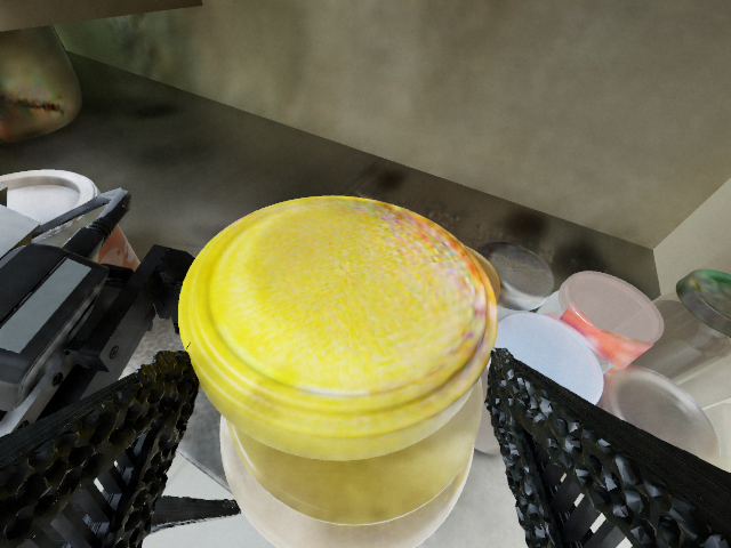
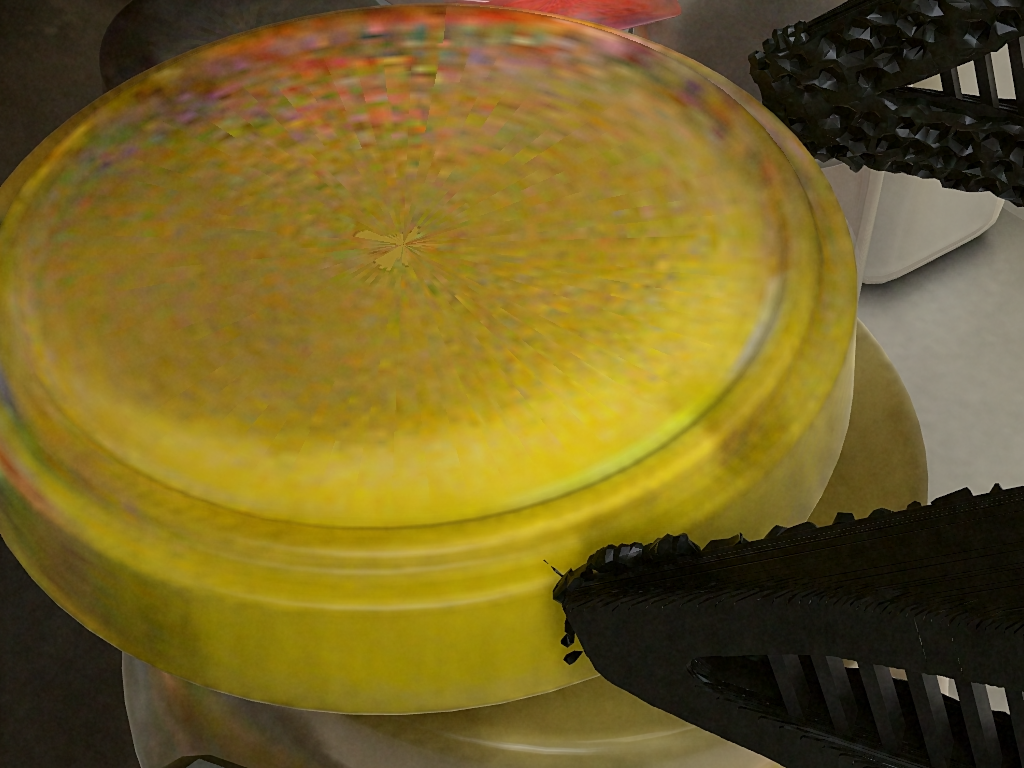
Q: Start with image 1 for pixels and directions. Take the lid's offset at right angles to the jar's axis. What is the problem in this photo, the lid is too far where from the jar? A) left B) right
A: A
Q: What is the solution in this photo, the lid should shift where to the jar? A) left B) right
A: B
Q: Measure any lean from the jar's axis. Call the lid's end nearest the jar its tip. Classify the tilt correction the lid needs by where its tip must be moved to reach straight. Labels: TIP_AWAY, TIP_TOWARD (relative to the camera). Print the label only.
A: TIP_AWAY
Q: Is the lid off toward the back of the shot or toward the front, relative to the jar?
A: Toward the back
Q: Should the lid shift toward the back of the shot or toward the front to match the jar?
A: Toward the front
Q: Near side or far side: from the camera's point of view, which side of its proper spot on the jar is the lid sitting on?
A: Far side
